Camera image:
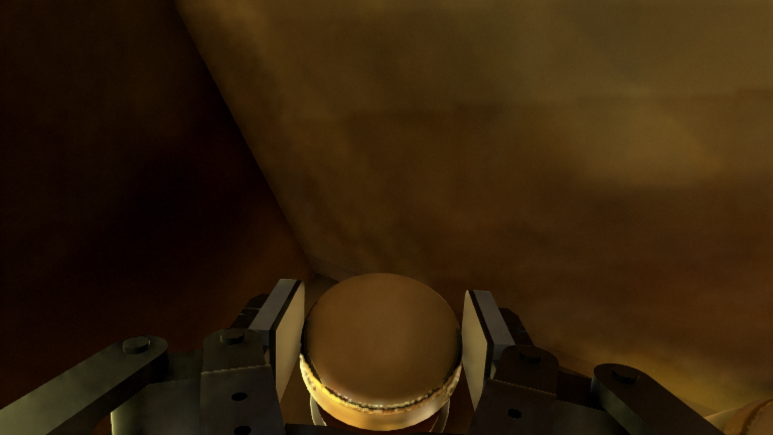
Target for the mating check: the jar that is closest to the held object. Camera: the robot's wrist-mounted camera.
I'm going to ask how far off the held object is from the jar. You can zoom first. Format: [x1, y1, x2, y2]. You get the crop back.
[280, 215, 500, 435]
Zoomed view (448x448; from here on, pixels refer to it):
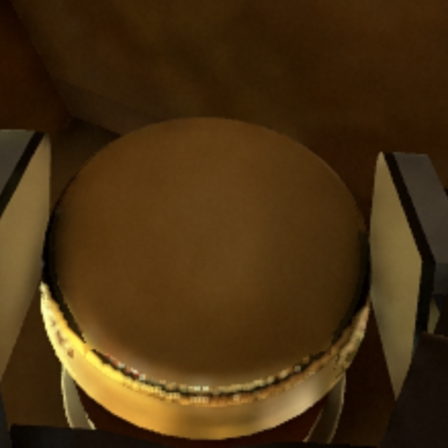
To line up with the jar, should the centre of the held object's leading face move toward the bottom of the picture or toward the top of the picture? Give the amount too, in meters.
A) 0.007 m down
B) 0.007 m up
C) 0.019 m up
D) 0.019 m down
A
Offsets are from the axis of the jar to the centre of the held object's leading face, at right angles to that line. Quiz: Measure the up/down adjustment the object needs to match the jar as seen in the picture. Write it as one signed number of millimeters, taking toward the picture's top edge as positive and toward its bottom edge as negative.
-7 mm
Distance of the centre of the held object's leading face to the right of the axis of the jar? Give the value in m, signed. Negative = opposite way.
0.000
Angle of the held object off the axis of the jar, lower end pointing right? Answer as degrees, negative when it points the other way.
-2
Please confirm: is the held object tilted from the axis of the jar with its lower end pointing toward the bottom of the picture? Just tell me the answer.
Yes
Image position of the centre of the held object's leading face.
[205, 278]
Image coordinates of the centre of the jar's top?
[203, 338]
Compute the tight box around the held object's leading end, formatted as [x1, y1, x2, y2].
[40, 148, 368, 441]
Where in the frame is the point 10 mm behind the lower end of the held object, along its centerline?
[207, 242]
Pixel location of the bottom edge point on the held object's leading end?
[206, 442]
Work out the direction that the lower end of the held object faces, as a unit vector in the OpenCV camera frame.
[-0.04, 0.72, 0.69]
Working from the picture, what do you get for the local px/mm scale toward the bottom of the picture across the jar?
6.4
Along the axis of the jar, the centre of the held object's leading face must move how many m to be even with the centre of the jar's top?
Unclear from nearly end-on: about 0.000 to 0.016 m. A side view would settle it.
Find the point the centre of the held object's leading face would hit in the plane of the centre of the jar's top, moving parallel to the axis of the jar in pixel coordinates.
[205, 295]
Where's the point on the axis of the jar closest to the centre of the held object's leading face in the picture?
[203, 323]
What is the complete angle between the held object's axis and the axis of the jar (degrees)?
16°
